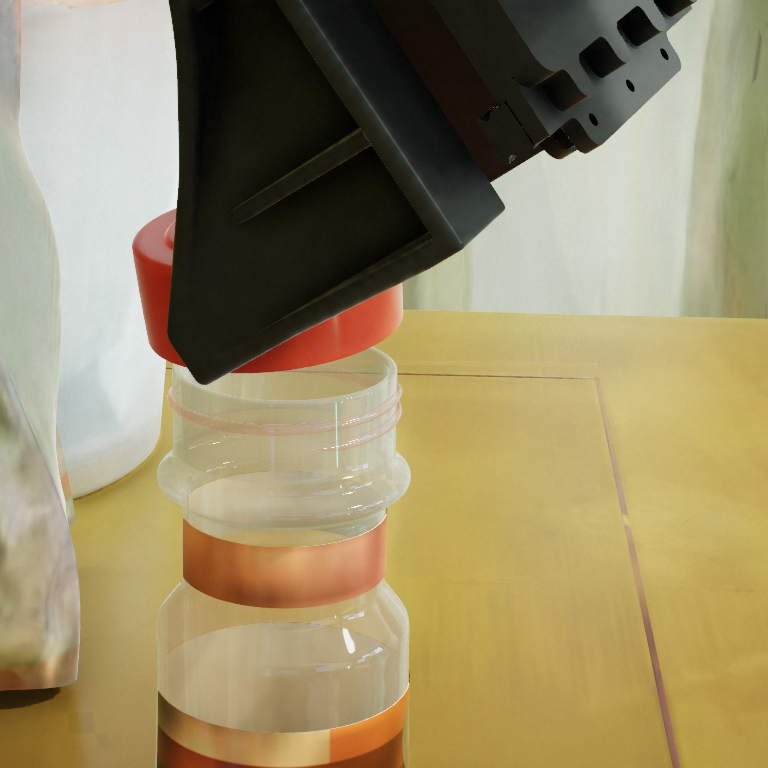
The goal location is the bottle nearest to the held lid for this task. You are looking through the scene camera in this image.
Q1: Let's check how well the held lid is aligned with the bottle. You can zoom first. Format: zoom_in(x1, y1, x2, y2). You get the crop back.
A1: zoom_in(40, 130, 500, 590)
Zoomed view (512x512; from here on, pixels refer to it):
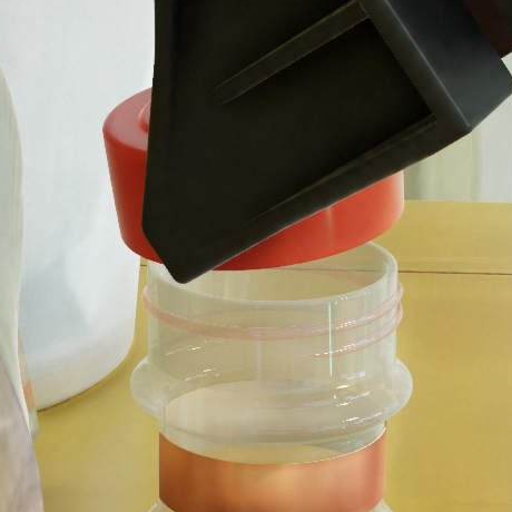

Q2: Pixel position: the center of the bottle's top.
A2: [272, 262]

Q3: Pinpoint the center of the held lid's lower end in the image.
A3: [262, 217]

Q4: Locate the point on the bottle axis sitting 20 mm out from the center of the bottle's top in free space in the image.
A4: [273, 152]

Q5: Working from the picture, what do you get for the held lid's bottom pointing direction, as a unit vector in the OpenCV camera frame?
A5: [0.09, 0.92, 0.37]

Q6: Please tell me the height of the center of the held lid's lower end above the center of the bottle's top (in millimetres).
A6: 5 mm

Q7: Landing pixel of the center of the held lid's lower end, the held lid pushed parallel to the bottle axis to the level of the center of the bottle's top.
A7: [262, 245]

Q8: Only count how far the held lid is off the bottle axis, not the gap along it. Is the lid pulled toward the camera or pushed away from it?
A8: pushed

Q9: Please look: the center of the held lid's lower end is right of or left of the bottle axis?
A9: Left

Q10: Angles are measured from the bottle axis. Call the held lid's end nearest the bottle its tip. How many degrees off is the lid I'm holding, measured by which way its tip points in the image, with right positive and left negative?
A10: 6°

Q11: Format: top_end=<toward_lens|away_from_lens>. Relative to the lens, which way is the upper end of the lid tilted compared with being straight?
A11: top_end=toward_lens

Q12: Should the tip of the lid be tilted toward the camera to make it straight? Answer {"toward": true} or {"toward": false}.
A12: {"toward": true}
